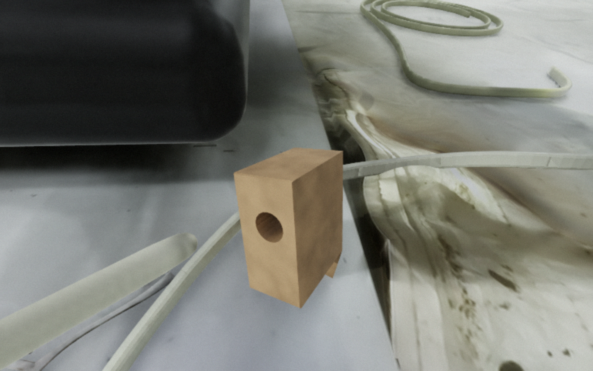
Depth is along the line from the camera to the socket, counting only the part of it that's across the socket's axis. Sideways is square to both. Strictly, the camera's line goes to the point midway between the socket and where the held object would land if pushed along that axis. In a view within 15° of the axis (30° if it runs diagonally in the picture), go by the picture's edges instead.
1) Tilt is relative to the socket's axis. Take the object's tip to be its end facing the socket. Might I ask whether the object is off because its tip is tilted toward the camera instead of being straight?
Yes
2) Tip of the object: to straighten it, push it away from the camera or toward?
Away
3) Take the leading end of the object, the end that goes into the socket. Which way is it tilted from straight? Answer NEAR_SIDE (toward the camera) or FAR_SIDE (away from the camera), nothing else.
NEAR_SIDE
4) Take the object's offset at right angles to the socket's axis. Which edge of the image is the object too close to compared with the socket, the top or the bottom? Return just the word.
top
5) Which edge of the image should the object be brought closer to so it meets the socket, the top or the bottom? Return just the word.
bottom
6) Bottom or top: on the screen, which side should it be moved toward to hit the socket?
bottom
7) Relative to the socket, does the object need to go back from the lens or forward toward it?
Forward toward the lens, 2.3 mm.
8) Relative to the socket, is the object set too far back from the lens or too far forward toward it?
Too far back from the lens, 2.3 mm.
